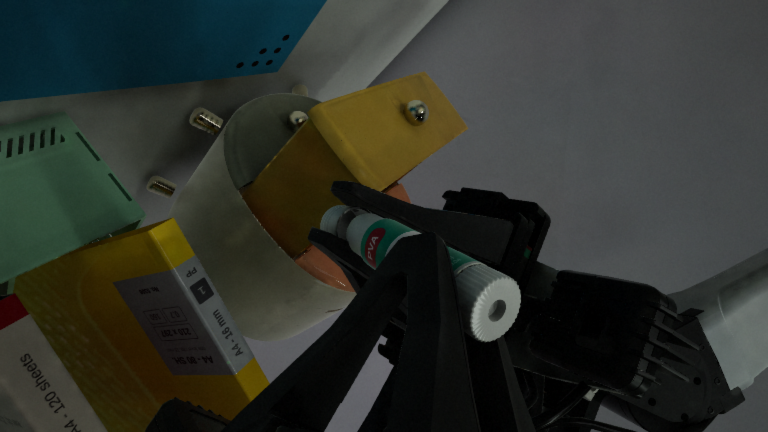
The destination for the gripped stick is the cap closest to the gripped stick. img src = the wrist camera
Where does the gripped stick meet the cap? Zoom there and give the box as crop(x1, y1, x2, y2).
crop(310, 160, 410, 260)
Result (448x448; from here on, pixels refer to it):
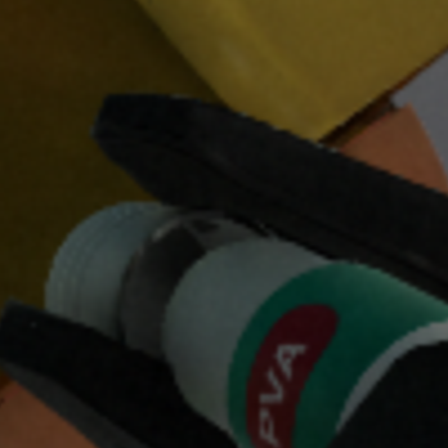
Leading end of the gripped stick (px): (236, 321)
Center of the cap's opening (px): (210, 312)
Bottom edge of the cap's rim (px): (191, 404)
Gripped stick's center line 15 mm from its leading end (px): (321, 371)
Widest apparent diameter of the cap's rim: 187 px
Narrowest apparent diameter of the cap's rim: 169 px
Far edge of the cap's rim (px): (293, 328)
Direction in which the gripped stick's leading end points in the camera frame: [-0.51, -0.25, 0.82]
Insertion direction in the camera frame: [-0.45, -0.05, 0.89]
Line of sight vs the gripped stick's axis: 33.4°
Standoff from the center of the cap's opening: 10.0 mm
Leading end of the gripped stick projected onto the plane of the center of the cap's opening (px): (193, 313)
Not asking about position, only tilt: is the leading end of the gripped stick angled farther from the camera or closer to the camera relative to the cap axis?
Closer
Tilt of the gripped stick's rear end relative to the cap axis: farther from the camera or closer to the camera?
Farther
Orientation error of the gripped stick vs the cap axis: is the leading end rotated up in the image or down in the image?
Up
